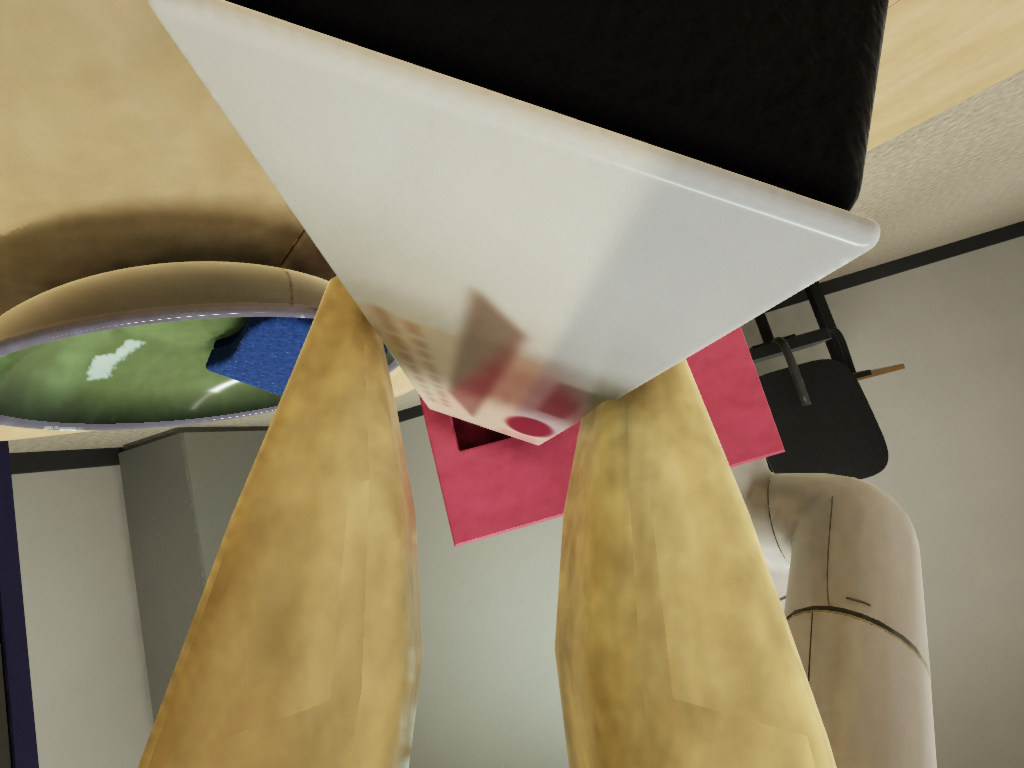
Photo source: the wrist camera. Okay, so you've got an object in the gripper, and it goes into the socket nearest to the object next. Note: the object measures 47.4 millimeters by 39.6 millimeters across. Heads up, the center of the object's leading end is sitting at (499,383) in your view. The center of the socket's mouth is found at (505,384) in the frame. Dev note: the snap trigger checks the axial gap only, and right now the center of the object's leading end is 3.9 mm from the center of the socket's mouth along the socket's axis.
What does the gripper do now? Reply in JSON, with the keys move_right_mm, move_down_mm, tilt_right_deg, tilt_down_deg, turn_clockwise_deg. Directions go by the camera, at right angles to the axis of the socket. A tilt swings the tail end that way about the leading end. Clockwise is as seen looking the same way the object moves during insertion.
{"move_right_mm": 3.0, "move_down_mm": 0.1, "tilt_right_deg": -1, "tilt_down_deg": 3, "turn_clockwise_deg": -33}
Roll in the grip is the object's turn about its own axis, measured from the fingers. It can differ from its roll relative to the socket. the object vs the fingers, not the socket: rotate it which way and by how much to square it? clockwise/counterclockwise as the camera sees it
counterclockwise, 18°
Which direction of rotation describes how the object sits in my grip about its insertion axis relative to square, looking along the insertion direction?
Clockwise
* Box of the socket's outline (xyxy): [433, 322, 578, 451]
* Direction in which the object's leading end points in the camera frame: [-0.07, 0.22, 0.97]
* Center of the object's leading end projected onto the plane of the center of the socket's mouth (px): (498,384)
